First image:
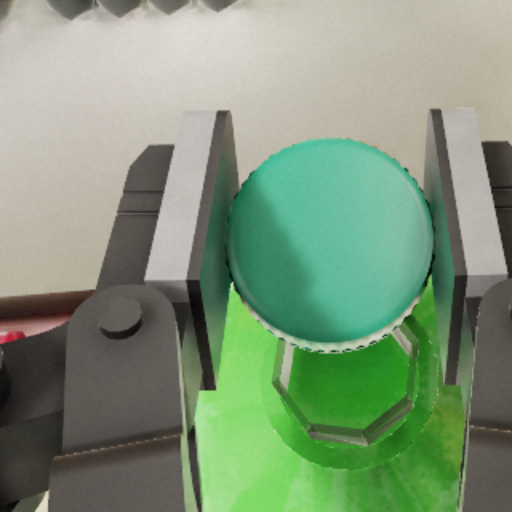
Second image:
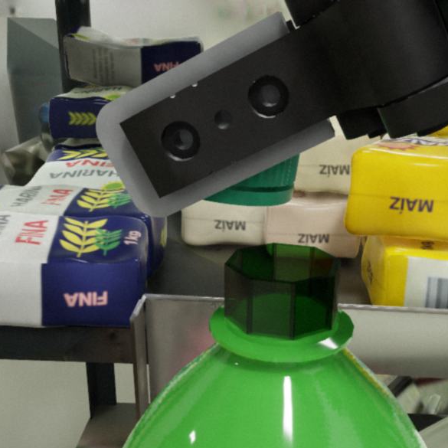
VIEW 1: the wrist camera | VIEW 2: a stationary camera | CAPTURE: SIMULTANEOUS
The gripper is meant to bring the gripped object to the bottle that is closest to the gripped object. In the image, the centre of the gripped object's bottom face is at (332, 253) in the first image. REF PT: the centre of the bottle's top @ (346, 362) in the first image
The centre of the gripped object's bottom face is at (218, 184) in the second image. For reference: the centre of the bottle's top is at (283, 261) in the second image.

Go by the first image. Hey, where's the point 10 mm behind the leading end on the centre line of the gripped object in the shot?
(331, 243)
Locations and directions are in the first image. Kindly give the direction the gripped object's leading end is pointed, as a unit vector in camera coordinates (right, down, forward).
[-0.05, 0.23, 0.97]
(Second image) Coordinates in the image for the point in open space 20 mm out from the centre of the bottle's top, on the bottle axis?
(286, 172)
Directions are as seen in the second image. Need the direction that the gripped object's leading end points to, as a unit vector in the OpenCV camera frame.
[-0.17, 0.92, 0.35]
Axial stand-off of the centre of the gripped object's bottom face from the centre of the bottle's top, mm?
17.2 mm
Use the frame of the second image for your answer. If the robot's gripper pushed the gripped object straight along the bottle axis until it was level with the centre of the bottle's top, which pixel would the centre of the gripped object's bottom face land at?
(218, 260)
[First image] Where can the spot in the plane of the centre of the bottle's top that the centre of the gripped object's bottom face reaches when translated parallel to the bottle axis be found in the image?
(337, 281)
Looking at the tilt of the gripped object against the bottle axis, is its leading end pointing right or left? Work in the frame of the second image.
Left
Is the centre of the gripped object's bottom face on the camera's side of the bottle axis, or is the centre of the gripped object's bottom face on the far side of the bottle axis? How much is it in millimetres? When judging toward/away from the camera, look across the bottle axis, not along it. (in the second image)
0.1 mm to the far side
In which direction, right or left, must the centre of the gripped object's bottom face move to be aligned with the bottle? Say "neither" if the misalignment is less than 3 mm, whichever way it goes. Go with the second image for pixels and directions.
Right
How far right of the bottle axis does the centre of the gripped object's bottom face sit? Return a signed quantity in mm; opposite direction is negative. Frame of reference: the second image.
-14.3
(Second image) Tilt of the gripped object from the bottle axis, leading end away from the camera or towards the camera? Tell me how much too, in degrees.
1° towards
